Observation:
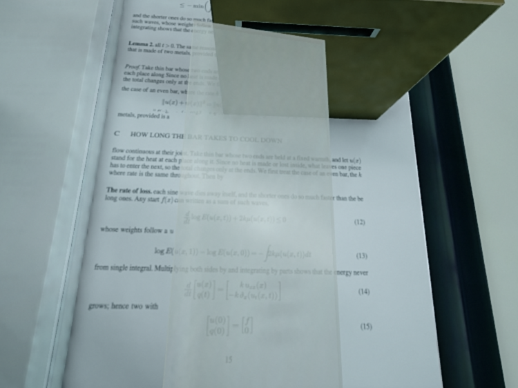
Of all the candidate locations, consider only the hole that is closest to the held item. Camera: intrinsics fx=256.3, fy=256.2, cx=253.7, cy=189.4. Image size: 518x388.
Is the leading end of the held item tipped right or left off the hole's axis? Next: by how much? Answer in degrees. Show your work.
Leading end at (261, 32)
50 mm back along its center line: (259, 180)
If it were straight, that would be at (260, 181)
The difference has a component of 0.9 px left
At about 3.5 px/mm, that's 0.9 / 3.5 = 0.3 mm
Its rear end leans asin(0.3 / 50) = 0° that way
Final answer: 0°

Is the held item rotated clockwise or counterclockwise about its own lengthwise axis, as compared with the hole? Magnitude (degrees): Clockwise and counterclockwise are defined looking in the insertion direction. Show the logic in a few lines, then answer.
Across its leading end, its midline runs from (193, 22) to (323, 42)
Matched to the hole, that would run from (194, 28) to (326, 36)
So it's rolled about 6° clockwise
Final answer: clockwise, 6°

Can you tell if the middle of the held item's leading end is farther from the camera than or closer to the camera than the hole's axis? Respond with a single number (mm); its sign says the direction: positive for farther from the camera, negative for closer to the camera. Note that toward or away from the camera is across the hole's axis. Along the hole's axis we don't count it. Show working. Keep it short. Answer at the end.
Leading end at (261, 32), hole at (307, 29)
Gap along the axis ≈ 3.3 mm
Pushed straight in, it lands at (261, 24)
Its miss has a component of 9.4 px closer to the camera
Scale that way ≈ 2.49 px/mm
Offset = 9.4 / 2.49 = 3.8 mm
Final answer: -3.8

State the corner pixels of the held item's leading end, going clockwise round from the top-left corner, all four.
(193, 19), (324, 40), (322, 44), (193, 25)

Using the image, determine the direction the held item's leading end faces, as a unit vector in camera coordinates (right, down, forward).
[0.02, -0.98, 0.22]

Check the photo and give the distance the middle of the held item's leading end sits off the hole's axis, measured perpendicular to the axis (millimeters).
15.7 mm
